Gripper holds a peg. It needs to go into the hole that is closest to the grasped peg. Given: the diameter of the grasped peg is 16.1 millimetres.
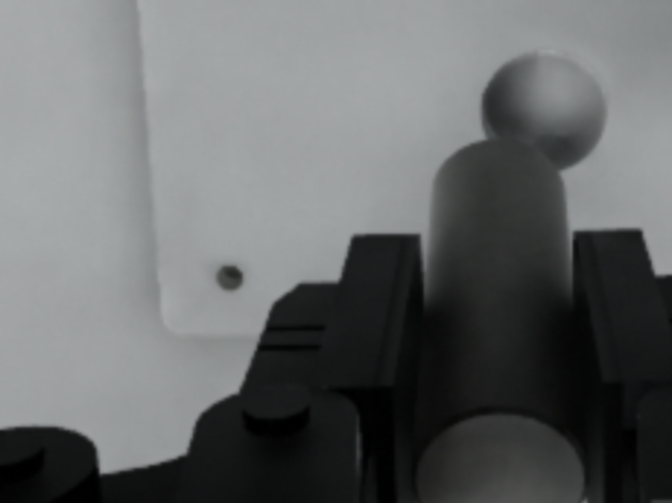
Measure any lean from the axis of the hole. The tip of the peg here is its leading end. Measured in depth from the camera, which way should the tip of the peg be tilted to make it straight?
Away from the camera
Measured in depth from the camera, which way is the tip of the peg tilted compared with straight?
Toward the camera
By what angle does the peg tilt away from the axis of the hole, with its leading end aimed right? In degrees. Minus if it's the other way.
-1.1
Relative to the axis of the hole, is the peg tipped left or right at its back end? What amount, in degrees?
right, 1.1°
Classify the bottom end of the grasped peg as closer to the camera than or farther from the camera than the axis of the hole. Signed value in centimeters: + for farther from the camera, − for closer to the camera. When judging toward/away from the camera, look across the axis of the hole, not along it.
0.19
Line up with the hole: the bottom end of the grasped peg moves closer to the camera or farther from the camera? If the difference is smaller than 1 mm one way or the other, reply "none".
closer
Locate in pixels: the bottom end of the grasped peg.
(498, 196)
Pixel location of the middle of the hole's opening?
(544, 112)
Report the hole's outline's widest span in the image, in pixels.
125 px
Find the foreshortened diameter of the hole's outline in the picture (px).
119 px
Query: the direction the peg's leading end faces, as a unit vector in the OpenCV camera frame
[0.00, -0.40, 0.92]
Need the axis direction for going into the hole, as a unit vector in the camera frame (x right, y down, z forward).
[0.01, -0.21, 0.98]
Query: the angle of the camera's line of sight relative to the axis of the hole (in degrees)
16.2°
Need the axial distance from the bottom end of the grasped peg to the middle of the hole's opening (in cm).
2.92 cm
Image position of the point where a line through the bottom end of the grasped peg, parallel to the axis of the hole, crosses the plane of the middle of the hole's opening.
(501, 125)
